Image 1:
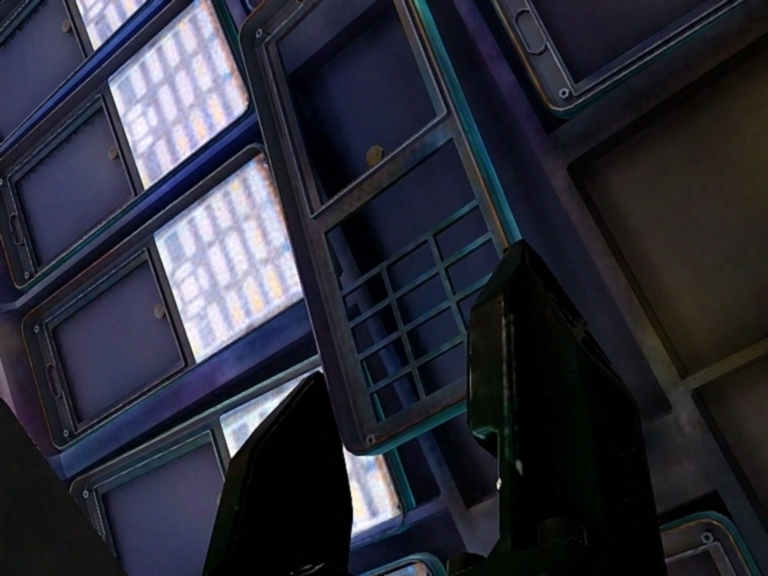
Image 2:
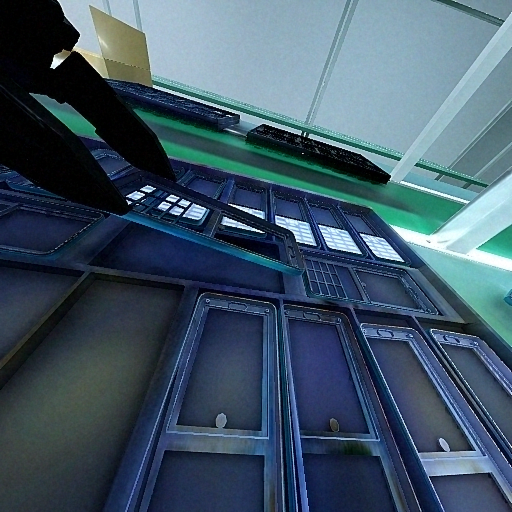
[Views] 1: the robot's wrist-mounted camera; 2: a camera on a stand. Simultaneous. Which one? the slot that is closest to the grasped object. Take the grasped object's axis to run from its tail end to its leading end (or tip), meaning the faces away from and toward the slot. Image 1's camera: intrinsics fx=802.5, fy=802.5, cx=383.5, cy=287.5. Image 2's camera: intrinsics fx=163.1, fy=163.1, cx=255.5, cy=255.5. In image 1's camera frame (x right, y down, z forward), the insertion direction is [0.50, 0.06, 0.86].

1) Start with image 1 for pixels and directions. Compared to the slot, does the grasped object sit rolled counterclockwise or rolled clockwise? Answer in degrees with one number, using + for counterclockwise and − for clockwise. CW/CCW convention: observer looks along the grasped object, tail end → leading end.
-1.5
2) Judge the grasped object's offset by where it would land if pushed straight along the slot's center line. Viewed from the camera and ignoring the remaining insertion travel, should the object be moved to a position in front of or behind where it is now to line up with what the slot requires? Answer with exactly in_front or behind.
in_front
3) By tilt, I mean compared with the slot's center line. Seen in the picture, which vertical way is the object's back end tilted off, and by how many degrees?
Up, 2.6°
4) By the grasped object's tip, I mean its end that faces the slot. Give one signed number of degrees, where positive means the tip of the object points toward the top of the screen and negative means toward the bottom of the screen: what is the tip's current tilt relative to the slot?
-2.6
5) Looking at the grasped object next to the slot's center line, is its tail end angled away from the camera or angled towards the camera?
Away
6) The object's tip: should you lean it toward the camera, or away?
away
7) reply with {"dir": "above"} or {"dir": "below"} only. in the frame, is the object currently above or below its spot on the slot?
{"dir": "above"}
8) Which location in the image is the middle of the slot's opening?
[445, 223]
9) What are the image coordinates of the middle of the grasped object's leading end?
[380, 165]
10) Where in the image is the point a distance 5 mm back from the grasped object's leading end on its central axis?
[366, 159]
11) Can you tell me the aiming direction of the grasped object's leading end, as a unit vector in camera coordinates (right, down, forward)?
[0.64, 0.17, 0.75]
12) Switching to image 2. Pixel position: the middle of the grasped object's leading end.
[217, 226]
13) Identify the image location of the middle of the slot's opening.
[203, 252]
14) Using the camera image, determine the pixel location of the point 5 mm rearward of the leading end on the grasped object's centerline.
[219, 221]
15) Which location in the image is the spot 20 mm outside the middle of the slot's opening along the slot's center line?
[204, 234]
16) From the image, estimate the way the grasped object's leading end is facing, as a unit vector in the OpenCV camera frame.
[-0.40, 0.72, 0.57]
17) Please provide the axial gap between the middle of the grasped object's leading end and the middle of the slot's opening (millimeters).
31
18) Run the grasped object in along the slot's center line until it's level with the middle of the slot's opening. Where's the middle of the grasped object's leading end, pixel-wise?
[215, 256]
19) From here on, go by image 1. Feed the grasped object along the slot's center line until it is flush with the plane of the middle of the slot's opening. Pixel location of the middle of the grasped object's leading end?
[437, 186]
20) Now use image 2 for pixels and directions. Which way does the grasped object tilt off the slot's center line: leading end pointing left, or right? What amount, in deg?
11.7° left
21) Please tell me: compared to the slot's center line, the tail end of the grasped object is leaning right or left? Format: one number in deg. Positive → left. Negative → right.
-11.7
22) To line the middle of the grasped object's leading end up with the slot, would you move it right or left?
Left
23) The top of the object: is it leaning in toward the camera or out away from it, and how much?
Out away from the camera, 3.9 degrees
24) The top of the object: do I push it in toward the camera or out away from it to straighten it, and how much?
In toward the camera, 3.9 degrees
